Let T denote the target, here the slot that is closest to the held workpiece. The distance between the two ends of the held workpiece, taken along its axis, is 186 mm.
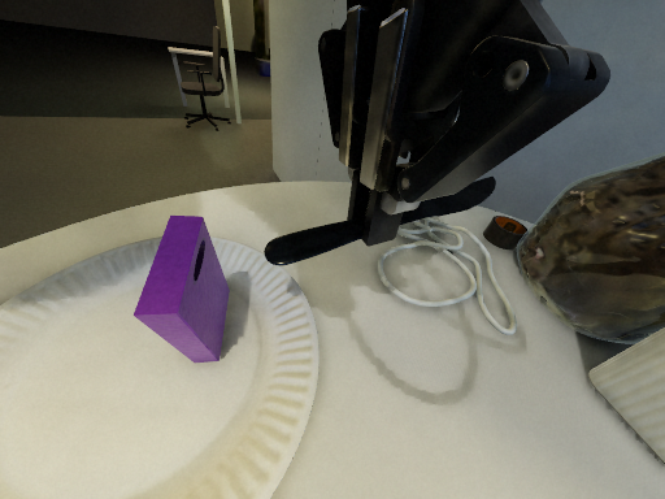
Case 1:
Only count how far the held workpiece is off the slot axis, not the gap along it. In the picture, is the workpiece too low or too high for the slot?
It's too high in the picture.
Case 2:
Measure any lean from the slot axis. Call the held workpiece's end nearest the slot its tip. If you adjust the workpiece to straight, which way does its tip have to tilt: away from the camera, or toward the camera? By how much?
Away from the camera, 6 degrees
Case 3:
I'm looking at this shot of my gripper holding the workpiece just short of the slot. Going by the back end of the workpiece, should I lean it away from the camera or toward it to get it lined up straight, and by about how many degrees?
Toward the camera, 6°
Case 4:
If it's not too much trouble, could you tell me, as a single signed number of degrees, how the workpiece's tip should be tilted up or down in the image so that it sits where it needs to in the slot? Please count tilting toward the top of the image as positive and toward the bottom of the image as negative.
+18°
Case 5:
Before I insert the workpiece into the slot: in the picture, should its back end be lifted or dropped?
Dropped
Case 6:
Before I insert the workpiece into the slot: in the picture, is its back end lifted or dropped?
Lifted
